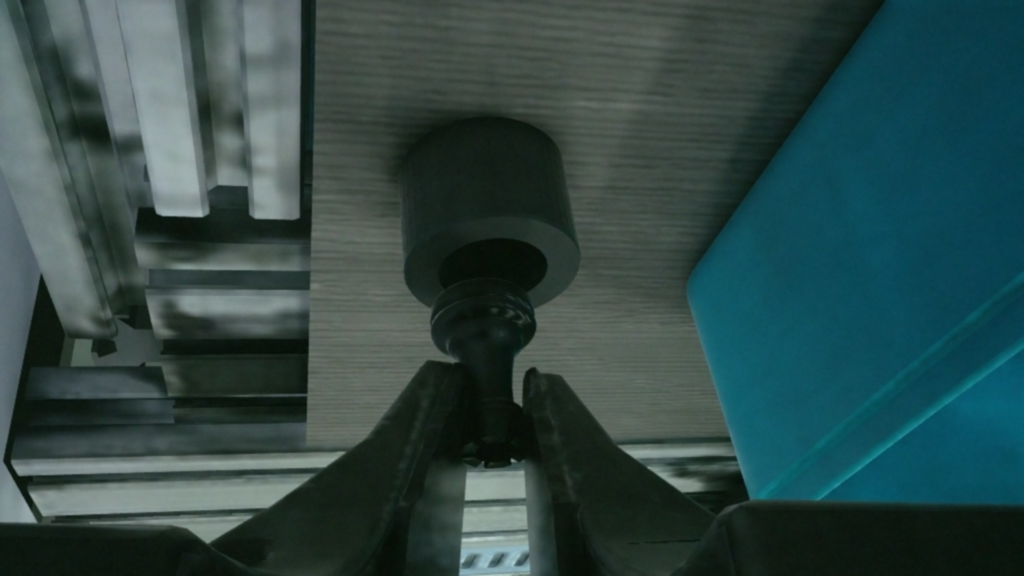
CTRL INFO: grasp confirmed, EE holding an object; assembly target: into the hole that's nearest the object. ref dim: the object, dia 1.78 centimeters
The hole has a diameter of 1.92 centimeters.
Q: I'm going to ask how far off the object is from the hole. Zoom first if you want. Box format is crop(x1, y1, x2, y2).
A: crop(320, 190, 640, 510)
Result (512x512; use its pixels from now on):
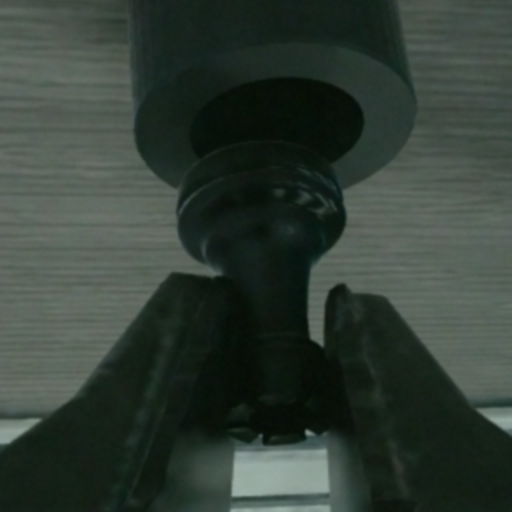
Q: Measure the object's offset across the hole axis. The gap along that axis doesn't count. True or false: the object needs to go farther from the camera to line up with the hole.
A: True
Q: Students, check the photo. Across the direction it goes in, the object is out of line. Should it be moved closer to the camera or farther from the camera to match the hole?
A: Farther
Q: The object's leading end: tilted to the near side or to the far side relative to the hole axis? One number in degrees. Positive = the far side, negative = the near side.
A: 3
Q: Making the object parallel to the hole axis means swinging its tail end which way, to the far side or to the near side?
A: Far side
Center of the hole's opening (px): (277, 130)
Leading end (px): (258, 188)
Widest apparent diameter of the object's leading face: 164 px
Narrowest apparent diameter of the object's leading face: 95 px
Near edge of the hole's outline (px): (271, 78)
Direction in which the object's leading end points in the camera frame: [-0.10, -0.80, 0.60]
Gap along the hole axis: 7.7 mm
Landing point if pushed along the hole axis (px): (251, 129)
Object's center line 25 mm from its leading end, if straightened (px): (282, 405)
